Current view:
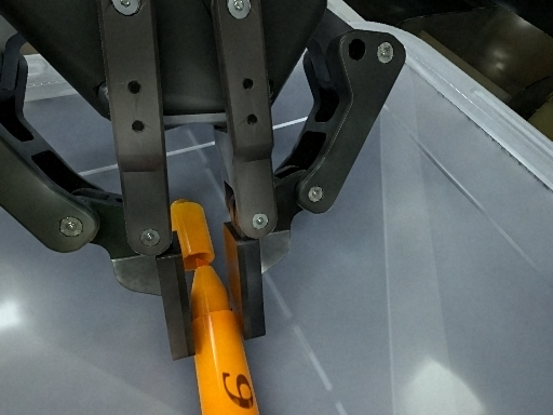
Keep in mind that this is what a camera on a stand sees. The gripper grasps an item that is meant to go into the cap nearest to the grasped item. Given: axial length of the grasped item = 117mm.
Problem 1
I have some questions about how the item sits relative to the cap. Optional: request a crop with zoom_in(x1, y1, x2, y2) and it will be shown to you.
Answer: zoom_in(140, 210, 270, 340)
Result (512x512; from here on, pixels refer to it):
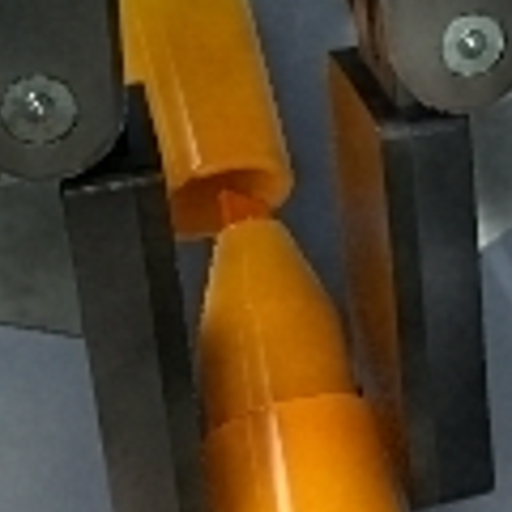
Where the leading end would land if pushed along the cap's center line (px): [235, 186]
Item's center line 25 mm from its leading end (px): [279, 420]
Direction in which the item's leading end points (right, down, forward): [-0.29, -0.78, 0.55]
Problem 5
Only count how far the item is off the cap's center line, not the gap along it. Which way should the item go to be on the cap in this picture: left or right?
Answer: left
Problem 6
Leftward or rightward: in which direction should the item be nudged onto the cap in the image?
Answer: Leftward
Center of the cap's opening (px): [220, 202]
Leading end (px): [237, 192]
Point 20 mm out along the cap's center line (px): [269, 376]
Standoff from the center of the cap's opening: 1 mm
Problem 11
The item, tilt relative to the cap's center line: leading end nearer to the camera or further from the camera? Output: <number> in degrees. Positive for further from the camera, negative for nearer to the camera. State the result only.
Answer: 2
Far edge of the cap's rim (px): [228, 228]
